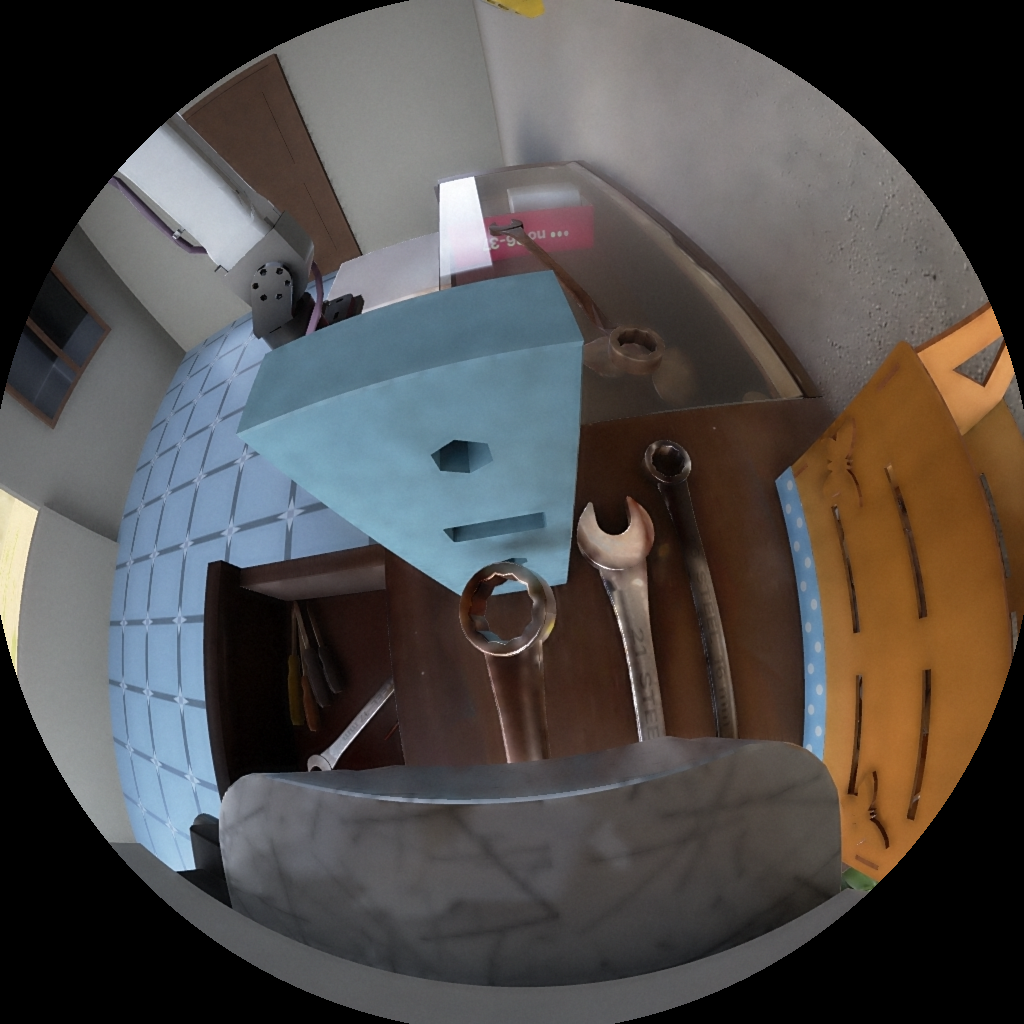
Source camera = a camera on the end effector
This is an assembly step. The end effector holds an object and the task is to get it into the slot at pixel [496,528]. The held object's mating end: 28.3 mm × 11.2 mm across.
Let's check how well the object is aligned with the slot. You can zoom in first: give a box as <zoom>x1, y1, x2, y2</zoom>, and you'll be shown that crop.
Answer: <zoom>360, 500, 670, 810</zoom>
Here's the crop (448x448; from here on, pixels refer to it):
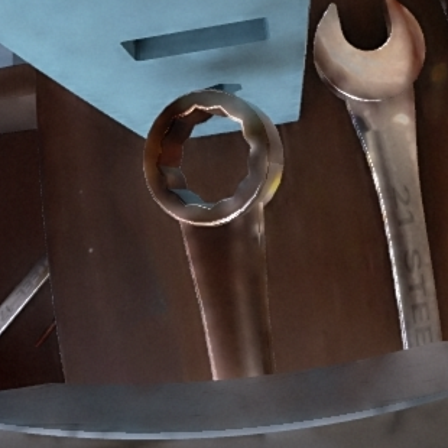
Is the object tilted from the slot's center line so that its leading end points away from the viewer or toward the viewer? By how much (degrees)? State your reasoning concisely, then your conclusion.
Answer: Leading end at (204, 94)
50 mm back along its center line: (235, 315)
If it were straight, that would be at (233, 315)
The difference has a component of 0.3 px toward the viewer
At about 0.75 px/mm, that's 0.3 / 0.75 = 0.4 mm
Its rear end leans asin(0.4 / 50) = 0° that way
Answer: 0°
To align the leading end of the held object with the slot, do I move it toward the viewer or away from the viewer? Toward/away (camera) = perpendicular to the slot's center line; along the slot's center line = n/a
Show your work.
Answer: Leading end at (204, 94), slot at (197, 40)
Gap along the axis ≈ 7.6 mm
Pushed straight in, it lands at (200, 63)
Its miss has a component of 22.6 px away from the viewer
Scale that way ≈ 1.53 px/mm
Offset = 22.6 / 1.53 = 14.8 mm
Answer: Toward
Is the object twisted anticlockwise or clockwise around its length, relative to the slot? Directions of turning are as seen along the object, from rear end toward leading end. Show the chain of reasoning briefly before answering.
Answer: Across its leading end, its midline runs from (179, 100) to (229, 88)
Matched to the slot, that would run from (177, 98) to (231, 90)
So it's rolled about 16° anticlockwise
Answer: Anticlockwise
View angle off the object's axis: 75°
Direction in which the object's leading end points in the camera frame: [-0.14, -0.91, 0.40]
